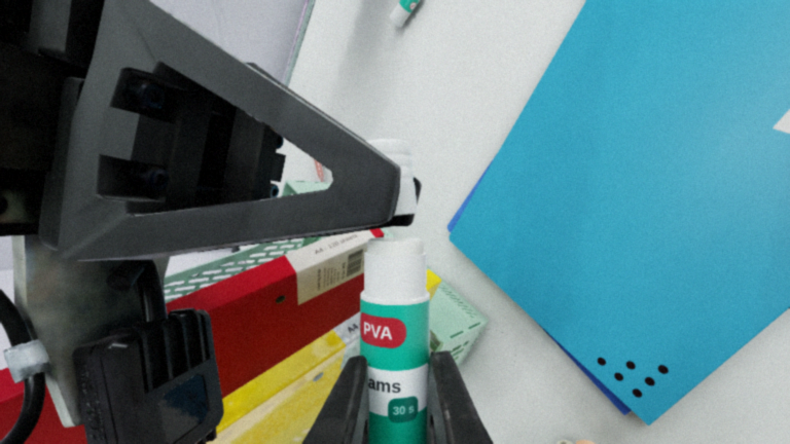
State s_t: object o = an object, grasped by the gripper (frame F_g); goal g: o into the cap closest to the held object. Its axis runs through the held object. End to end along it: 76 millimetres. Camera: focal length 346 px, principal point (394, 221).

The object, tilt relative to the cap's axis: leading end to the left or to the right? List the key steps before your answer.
Leading end at (395, 238)
50 mm back along its center line: (394, 416)
If it were straight, that would be at (414, 416)
The difference has a component of 20.1 px to the left
At about 3.57 px/mm, that's 20.1 / 3.57 = 5.6 mm
Its rear end leans asin(5.6 / 50) = 6° that way, so its leading end points to the right
Answer: Right

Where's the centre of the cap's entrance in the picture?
(383, 216)

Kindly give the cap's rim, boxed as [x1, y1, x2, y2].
[352, 213, 413, 220]

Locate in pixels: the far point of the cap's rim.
(383, 217)

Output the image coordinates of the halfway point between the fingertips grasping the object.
(395, 370)

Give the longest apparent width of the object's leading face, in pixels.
56

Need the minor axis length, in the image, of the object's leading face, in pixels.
3

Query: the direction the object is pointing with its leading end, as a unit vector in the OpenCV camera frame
[0.01, -1.00, -0.01]

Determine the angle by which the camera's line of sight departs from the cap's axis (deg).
89

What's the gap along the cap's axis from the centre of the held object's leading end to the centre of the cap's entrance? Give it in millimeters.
6.5 mm

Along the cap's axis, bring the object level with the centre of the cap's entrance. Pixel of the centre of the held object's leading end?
(393, 215)

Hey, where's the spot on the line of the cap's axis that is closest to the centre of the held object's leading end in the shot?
(385, 239)

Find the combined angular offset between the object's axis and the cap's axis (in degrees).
6
